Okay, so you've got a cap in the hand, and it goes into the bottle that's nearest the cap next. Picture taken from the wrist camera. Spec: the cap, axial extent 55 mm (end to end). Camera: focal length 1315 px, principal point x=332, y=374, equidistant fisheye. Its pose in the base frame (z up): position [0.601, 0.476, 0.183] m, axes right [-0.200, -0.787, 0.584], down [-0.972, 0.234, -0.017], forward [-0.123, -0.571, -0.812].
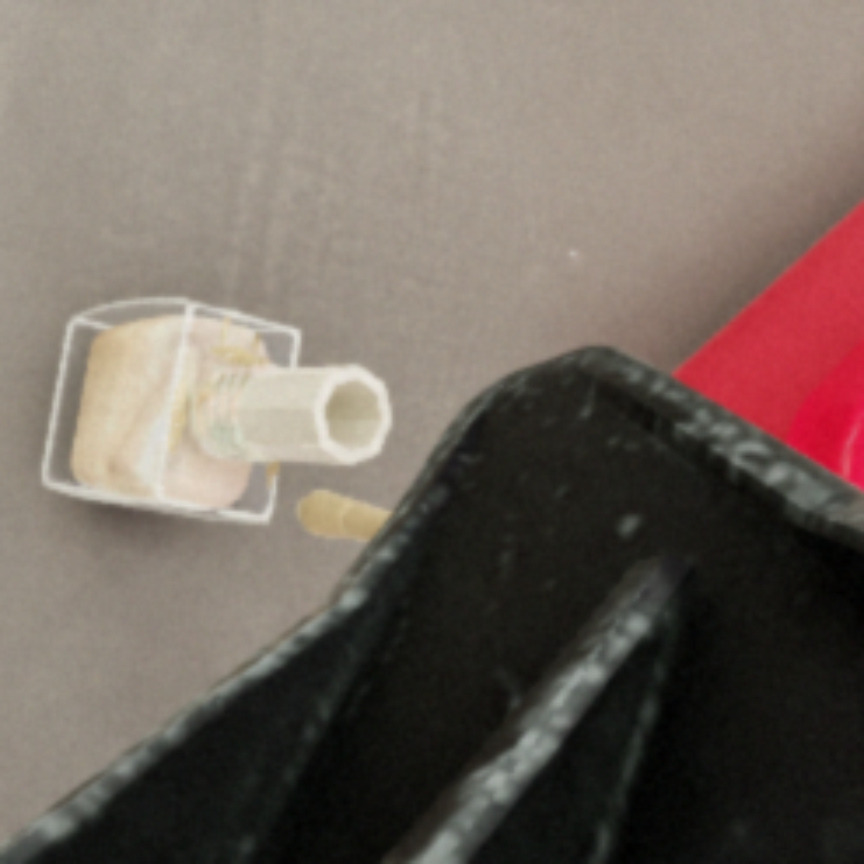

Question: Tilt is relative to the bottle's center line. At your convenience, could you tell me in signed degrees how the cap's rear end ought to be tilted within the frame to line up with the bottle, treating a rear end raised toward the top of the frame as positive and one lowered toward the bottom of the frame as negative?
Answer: +3°
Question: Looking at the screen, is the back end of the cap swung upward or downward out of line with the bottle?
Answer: downward
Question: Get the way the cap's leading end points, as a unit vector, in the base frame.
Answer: [0.02, -0.09, -1.00]
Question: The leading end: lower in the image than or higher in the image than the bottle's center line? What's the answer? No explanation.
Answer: lower
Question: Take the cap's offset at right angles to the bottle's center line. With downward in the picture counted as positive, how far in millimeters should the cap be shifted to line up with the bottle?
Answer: -10.3 mm
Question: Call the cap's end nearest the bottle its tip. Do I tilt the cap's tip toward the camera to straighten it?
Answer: Yes.
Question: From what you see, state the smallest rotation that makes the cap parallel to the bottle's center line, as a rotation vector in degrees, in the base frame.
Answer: [5, 1, 0]
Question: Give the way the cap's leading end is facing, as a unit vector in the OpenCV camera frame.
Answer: [-0.51, -0.02, 0.86]
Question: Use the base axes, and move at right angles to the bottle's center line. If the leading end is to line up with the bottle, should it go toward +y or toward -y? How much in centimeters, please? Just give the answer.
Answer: -y, 1.49 cm
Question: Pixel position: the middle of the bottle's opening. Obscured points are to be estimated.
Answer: x=353, y=415
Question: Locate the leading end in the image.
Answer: x=304, y=509
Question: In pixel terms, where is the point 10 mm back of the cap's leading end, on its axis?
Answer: x=356, y=520
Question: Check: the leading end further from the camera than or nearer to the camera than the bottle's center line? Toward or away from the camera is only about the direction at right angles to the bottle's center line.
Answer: nearer
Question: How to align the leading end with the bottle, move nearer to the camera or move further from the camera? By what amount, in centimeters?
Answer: further, 1.23 cm
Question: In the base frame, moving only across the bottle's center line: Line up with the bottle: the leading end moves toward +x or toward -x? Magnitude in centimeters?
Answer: +x, 0.59 cm
